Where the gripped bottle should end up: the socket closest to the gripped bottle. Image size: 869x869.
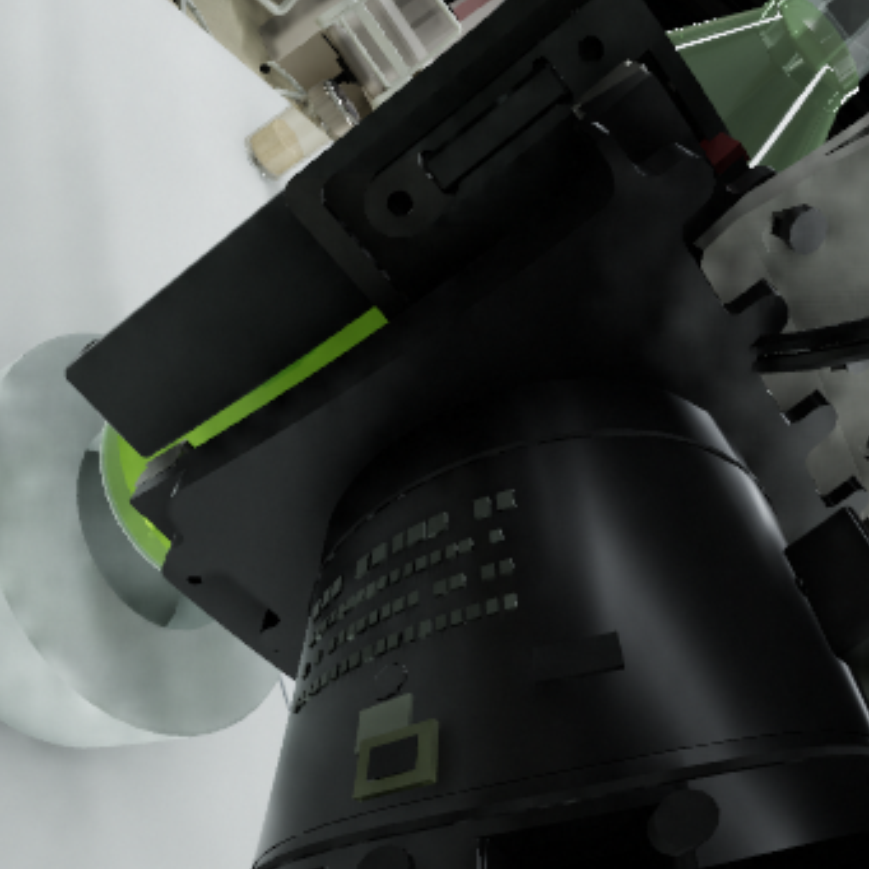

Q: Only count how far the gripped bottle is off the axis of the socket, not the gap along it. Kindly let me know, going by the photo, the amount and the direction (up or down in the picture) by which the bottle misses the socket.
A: Up, 7 mm
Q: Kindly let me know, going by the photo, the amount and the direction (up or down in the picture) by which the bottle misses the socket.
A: Up, 7 mm
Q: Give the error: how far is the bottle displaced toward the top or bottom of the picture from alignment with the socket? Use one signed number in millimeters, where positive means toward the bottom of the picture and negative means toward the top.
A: -7 mm
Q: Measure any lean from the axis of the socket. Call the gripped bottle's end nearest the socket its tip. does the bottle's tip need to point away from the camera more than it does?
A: no
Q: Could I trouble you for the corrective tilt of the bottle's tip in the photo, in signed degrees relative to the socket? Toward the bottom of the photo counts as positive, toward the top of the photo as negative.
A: -3°
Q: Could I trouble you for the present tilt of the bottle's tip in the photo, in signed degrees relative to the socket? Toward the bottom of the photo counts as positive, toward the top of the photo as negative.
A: +3°
